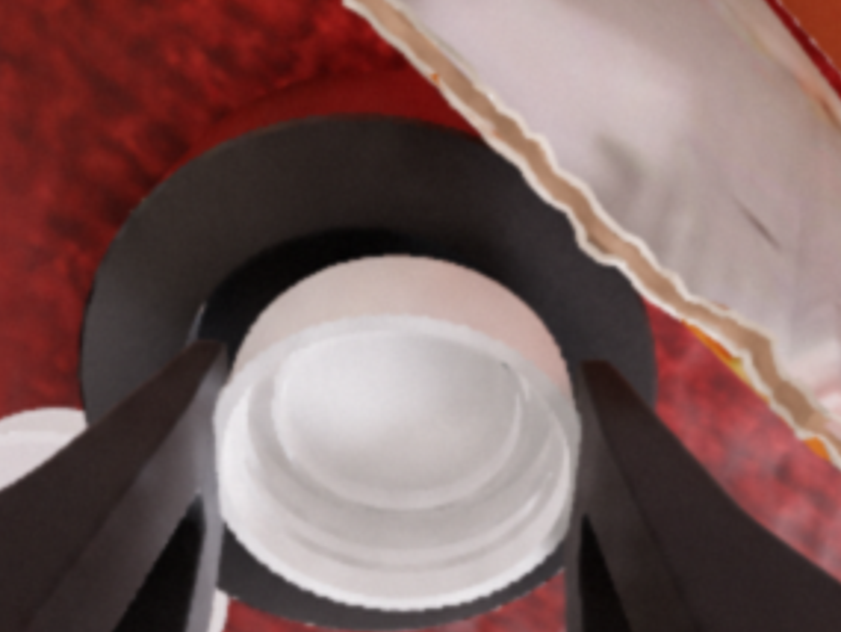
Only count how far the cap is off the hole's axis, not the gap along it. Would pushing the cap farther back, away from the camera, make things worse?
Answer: No
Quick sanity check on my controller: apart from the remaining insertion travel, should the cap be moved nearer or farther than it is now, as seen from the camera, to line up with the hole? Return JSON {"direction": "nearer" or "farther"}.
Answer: {"direction": "farther"}
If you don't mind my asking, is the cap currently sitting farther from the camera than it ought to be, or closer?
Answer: closer
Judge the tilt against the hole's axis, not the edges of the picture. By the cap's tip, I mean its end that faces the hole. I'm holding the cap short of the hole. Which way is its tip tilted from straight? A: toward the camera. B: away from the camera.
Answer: A
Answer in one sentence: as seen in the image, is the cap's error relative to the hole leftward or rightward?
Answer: Its error is rightward.
